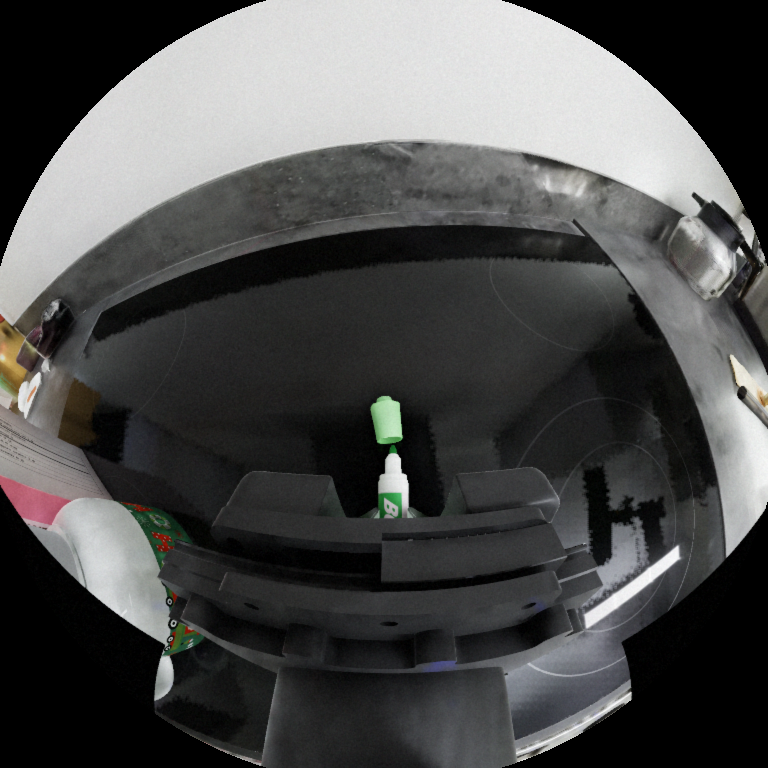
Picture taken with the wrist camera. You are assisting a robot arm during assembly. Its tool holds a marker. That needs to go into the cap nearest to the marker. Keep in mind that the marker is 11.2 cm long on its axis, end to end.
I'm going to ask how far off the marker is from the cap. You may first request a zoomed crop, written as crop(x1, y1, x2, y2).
crop(340, 410, 440, 510)
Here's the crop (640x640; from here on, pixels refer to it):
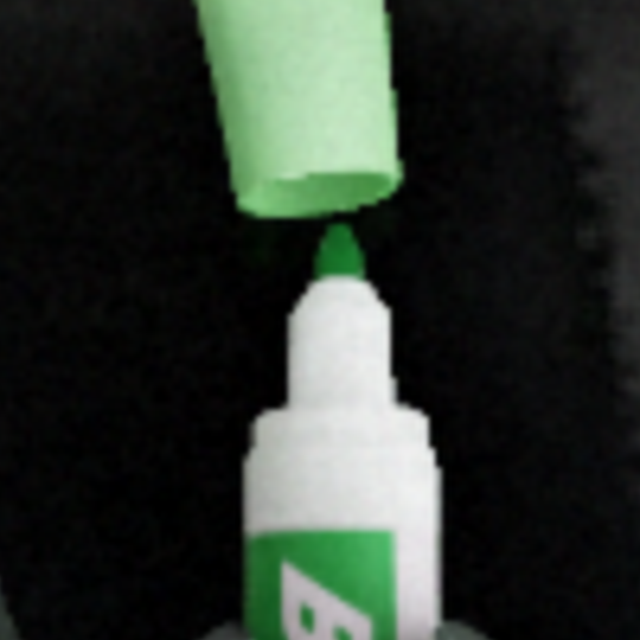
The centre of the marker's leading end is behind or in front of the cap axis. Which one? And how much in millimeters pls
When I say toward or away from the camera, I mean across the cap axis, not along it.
Hard to tell from this view: somewhere between 4 mm in front and 6 mm behind. I'd look again from closer, or from another side.
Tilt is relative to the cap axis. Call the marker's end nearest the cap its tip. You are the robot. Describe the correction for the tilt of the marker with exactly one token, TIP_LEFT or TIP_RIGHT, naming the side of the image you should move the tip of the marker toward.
TIP_LEFT
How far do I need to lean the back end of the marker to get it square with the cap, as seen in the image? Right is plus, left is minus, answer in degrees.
7°
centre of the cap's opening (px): (318, 193)
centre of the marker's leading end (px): (339, 224)
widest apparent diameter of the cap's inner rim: 147 px
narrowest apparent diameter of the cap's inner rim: 39 px
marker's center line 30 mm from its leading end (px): (341, 534)
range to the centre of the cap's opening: 17.0 cm
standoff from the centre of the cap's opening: 3 mm
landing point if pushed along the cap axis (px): (334, 196)
